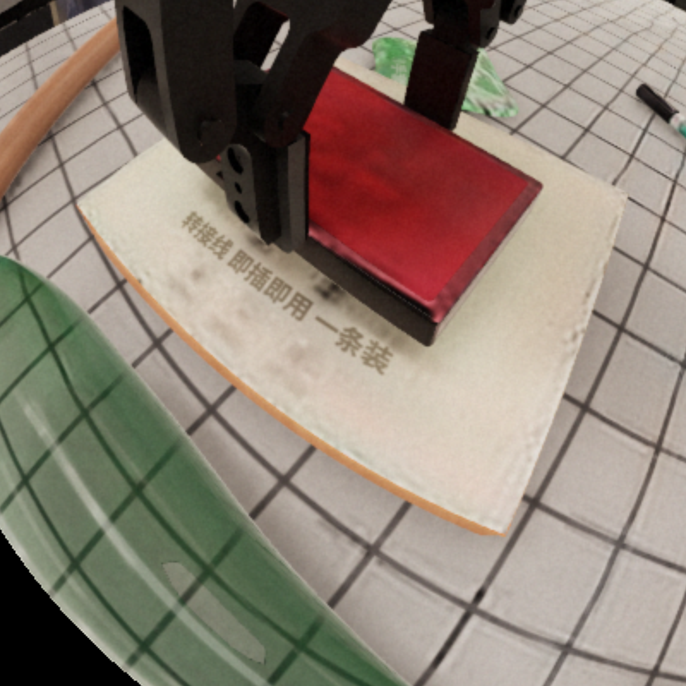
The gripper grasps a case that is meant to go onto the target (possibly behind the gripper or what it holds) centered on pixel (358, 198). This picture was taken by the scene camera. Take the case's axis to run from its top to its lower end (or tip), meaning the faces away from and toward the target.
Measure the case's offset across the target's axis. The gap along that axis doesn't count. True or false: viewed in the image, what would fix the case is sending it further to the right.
True
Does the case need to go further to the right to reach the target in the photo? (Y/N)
Y
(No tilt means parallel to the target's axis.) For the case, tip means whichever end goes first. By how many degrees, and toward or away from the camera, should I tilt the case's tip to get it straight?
3 degrees, away from the camera.
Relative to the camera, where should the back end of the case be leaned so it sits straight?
Toward the camera
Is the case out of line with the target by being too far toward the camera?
Yes
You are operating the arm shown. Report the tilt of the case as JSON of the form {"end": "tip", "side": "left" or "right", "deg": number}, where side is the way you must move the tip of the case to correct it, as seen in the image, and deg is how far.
{"end": "tip", "side": "right", "deg": 4}
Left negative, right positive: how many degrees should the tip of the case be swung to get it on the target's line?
4°
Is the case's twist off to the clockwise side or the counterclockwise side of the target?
clockwise
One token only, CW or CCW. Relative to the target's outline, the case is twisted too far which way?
CW
